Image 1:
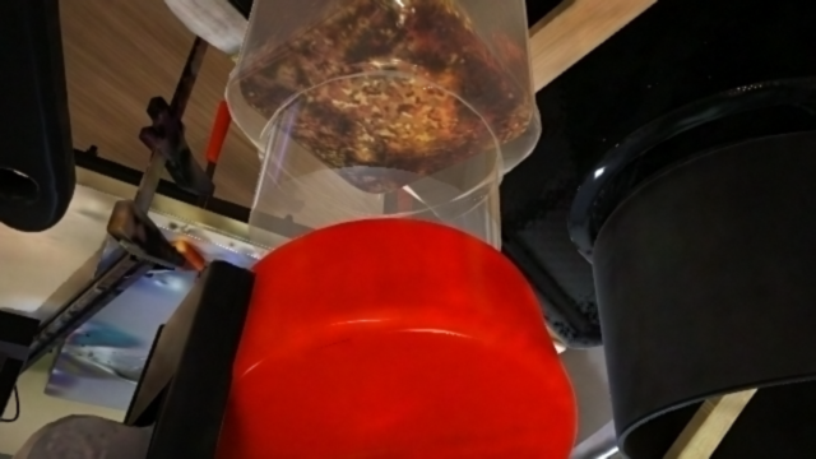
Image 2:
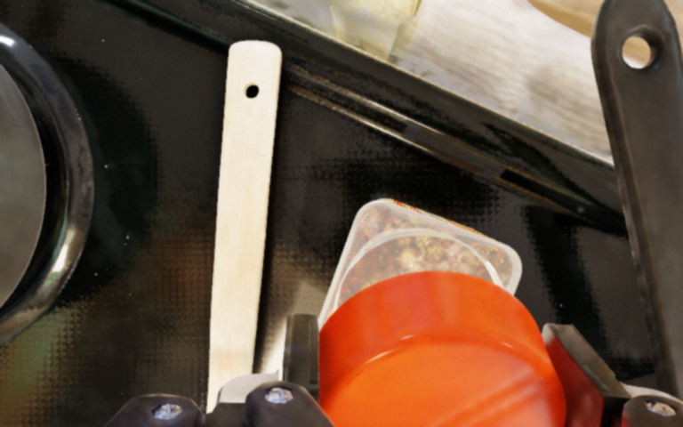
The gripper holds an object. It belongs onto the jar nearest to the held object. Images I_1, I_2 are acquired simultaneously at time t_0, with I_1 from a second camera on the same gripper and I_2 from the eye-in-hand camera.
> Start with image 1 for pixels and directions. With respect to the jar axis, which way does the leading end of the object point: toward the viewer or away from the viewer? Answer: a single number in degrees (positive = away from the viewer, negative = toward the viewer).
25

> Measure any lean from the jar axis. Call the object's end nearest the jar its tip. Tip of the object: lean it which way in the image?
Right

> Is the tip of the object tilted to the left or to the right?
The tip is tilted to the left.

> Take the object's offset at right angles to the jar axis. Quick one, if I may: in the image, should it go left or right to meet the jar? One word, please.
left

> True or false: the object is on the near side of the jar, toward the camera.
True

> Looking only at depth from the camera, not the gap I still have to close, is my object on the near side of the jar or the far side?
It's on the near side.
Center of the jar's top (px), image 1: x=375, y=246
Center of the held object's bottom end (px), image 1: x=380, y=356
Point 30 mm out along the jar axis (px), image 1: x=362, y=390
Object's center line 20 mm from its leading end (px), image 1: x=392, y=453
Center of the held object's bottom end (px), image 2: x=425, y=368
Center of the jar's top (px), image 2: x=421, y=325
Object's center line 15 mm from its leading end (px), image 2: x=435, y=412
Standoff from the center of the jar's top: 25.3 mm
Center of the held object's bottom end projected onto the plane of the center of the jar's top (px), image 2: x=420, y=344
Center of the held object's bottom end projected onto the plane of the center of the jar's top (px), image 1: x=389, y=235
